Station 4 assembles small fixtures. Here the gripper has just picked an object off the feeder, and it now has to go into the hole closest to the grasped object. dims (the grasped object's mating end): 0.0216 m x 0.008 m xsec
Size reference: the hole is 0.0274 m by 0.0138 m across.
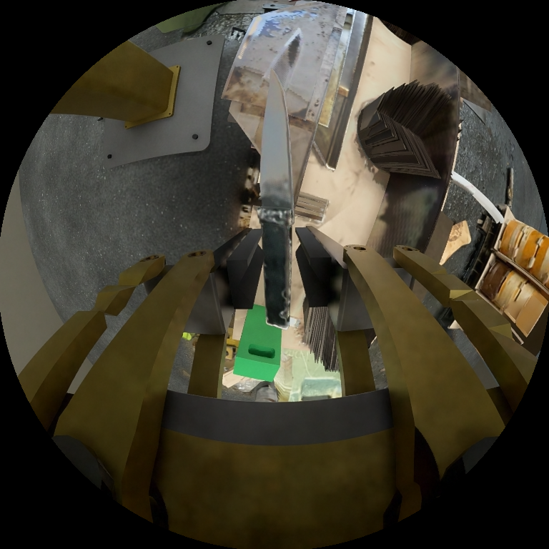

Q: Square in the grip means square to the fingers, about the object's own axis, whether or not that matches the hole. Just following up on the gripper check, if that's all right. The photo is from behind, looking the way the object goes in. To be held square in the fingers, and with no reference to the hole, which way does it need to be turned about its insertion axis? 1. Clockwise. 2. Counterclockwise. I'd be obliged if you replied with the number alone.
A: 2

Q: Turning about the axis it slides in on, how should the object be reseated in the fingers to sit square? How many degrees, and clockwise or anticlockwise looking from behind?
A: 26 degrees anticlockwise

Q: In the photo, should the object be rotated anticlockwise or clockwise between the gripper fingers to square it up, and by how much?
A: It should be rotated 26° anticlockwise between the fingers.

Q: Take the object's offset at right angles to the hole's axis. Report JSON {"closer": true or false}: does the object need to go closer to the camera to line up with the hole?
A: {"closer": true}

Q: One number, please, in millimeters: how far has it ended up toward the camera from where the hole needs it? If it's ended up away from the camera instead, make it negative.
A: -5 mm

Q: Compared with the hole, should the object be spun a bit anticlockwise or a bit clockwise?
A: anticlockwise

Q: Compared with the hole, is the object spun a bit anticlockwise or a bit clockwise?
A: clockwise

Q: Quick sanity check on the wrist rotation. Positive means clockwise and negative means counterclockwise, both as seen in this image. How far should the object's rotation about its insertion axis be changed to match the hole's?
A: -24°

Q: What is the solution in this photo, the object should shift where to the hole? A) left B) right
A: A

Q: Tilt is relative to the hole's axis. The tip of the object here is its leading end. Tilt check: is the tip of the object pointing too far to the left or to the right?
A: right
